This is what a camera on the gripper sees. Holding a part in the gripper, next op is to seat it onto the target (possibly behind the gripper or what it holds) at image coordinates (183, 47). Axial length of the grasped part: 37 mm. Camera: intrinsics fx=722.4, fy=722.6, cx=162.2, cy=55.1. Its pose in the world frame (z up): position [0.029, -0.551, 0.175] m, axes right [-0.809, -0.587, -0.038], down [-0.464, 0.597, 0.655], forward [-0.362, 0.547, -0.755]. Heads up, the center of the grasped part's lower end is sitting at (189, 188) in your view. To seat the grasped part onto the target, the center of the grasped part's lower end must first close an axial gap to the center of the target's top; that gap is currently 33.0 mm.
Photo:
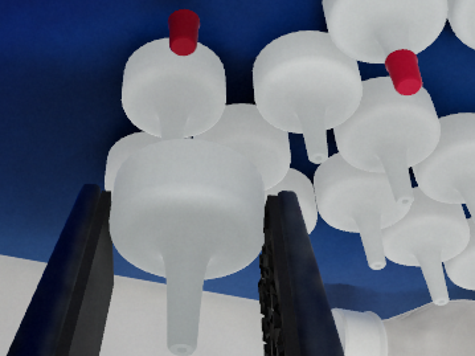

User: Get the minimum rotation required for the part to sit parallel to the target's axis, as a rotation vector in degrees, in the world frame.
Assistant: [1, -1, 0]
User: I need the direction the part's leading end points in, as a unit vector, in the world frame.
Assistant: [-0.02, -0.01, -1.00]
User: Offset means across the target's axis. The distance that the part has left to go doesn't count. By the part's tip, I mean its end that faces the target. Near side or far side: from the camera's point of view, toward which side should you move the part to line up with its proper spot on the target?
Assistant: Near side
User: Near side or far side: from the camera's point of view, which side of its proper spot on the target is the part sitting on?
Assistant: Far side
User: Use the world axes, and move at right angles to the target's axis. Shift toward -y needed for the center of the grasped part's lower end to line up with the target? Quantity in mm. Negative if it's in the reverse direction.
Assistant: +9.4
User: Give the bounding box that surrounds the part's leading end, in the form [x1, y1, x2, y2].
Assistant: [114, 137, 264, 233]
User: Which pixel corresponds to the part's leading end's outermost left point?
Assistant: (114, 185)
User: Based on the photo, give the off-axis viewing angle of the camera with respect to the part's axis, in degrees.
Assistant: 51
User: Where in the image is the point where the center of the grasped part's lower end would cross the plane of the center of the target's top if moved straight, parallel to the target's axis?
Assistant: (190, 86)
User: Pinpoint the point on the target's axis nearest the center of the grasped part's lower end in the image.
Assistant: (180, 148)
